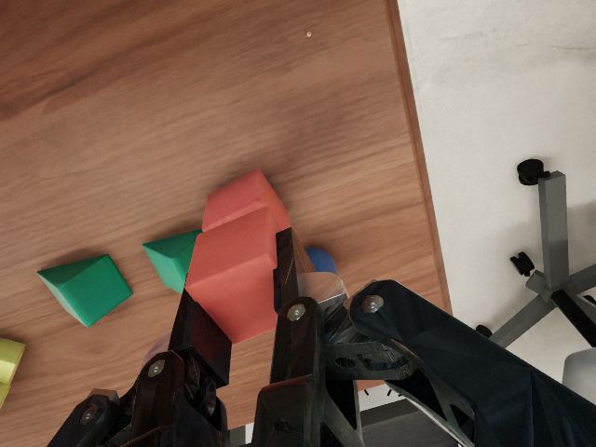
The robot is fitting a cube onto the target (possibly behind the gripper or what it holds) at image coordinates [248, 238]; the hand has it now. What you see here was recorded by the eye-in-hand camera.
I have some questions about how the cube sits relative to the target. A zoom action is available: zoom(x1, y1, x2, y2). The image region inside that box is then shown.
zoom(150, 80, 440, 370)
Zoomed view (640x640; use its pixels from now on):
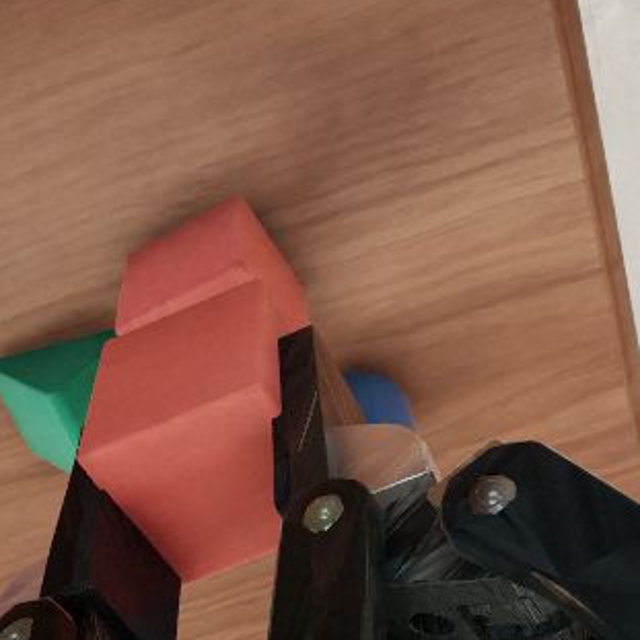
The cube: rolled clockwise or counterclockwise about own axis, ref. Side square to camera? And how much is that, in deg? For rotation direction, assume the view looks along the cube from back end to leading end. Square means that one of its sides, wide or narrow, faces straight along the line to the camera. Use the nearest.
27° counterclockwise
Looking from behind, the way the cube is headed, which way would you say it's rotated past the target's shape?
Clockwise.
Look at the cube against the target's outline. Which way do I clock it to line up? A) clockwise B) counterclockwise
B
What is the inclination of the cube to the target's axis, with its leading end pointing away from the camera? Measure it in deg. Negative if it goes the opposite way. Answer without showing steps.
1
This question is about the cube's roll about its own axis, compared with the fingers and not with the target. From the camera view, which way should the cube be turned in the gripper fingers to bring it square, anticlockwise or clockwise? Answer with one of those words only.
anticlockwise
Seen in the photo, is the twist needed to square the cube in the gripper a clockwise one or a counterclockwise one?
It's a counterclockwise twist.
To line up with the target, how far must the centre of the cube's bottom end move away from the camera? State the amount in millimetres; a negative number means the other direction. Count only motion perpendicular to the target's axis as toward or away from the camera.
11.9
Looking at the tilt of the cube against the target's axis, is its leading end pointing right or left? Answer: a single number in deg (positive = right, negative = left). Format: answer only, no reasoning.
1
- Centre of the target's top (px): [217, 351]
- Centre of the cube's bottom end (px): [221, 374]
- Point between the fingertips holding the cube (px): [226, 415]
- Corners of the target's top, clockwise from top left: [110, 330], [242, 261], [318, 370], [195, 431]
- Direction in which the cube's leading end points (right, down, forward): [-0.09, -0.54, 0.84]
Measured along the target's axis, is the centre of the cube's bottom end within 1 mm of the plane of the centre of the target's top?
No
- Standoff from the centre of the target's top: 23.6 mm
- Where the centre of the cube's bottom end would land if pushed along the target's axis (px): [221, 299]
